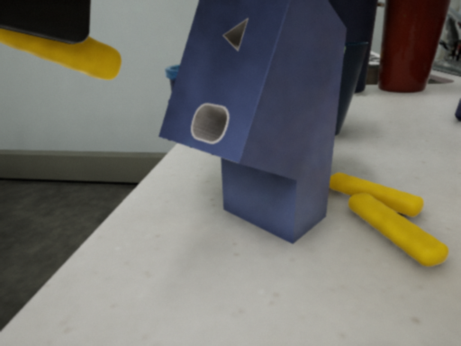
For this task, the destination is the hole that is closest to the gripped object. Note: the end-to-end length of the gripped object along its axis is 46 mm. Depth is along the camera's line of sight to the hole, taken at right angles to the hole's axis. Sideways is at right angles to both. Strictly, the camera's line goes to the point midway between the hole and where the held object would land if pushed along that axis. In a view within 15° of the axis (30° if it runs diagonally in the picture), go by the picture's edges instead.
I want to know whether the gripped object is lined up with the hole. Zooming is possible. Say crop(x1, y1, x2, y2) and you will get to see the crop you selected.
crop(10, 0, 270, 260)
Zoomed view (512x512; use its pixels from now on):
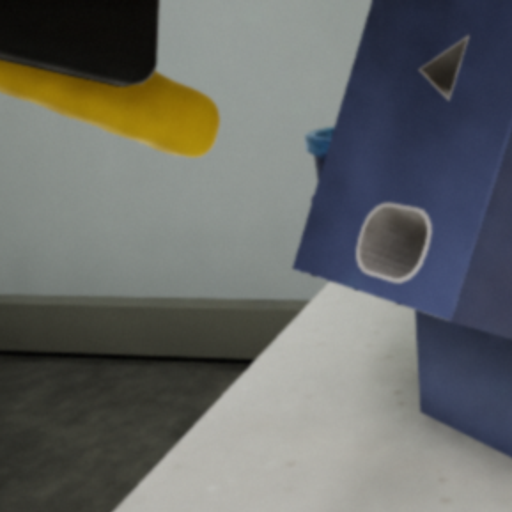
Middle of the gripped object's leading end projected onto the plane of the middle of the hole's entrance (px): (368, 206)
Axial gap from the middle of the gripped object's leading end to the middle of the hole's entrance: 34.8 mm
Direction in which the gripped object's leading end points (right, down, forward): [0.64, 0.12, 0.76]
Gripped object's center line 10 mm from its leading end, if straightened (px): (141, 104)

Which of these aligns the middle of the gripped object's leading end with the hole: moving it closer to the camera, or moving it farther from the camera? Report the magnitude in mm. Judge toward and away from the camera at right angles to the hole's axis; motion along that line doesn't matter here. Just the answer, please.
10.3 mm closer

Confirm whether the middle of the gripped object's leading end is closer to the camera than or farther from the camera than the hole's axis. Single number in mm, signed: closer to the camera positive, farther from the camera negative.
-10.3
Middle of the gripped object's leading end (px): (206, 133)
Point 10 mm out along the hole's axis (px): (352, 226)
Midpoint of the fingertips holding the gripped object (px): (27, 67)

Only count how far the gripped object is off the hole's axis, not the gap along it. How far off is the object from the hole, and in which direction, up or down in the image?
4.6 mm up

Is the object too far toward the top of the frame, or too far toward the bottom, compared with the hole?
Too far toward the top
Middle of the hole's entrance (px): (391, 241)
